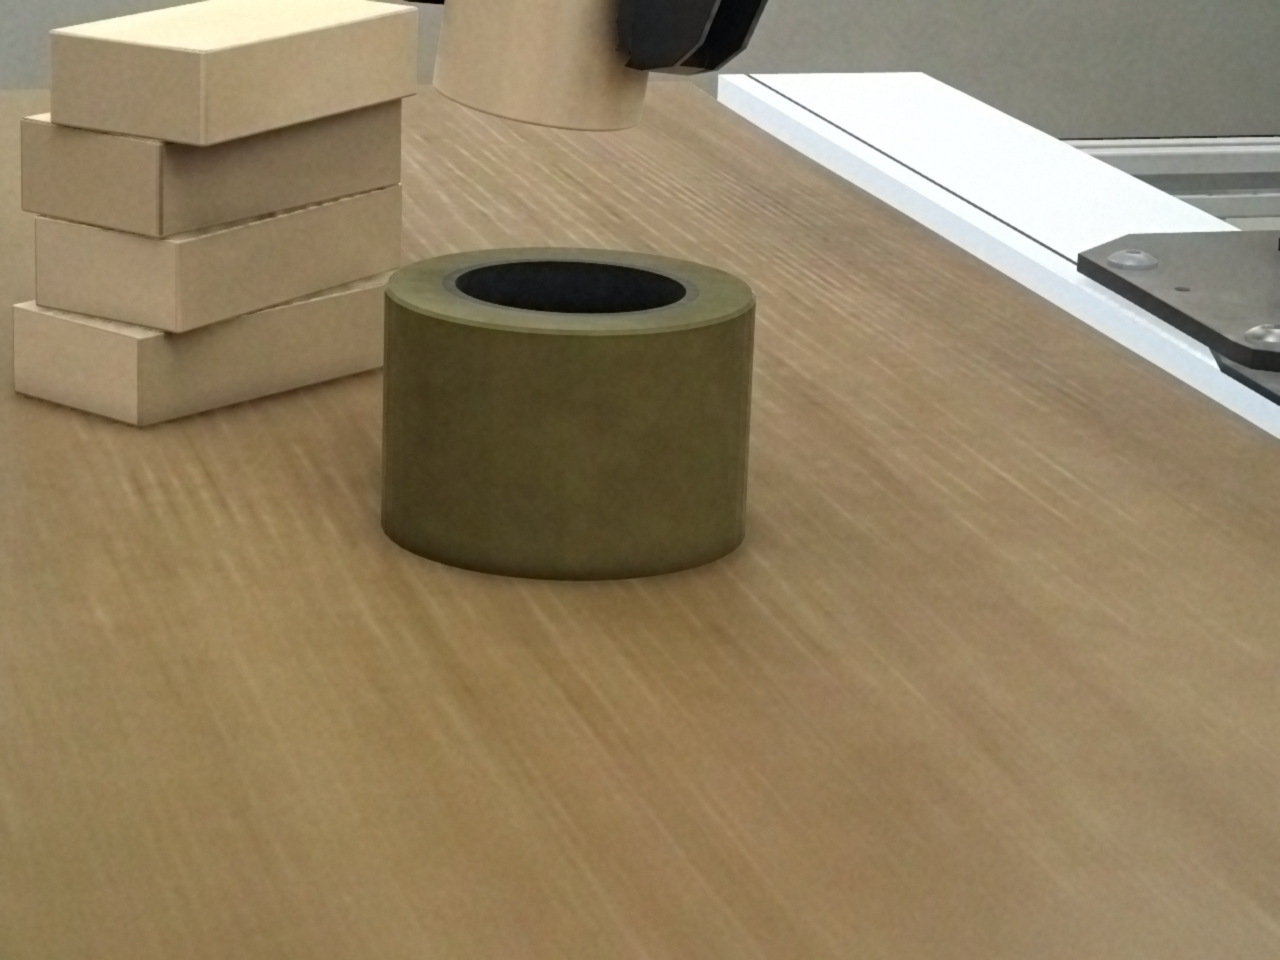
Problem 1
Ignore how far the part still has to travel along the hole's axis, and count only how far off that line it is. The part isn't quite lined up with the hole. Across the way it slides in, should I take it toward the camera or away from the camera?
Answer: away
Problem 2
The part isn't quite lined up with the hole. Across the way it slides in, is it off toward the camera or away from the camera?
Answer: toward
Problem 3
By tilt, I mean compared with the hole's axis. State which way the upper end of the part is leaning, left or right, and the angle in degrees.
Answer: Right, 8 degrees
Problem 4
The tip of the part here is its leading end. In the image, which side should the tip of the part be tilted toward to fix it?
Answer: Right
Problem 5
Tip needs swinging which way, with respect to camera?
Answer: Toward the camera.
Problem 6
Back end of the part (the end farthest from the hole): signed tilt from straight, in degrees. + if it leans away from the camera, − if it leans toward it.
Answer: -2°
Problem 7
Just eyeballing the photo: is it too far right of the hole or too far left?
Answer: It's too far left.
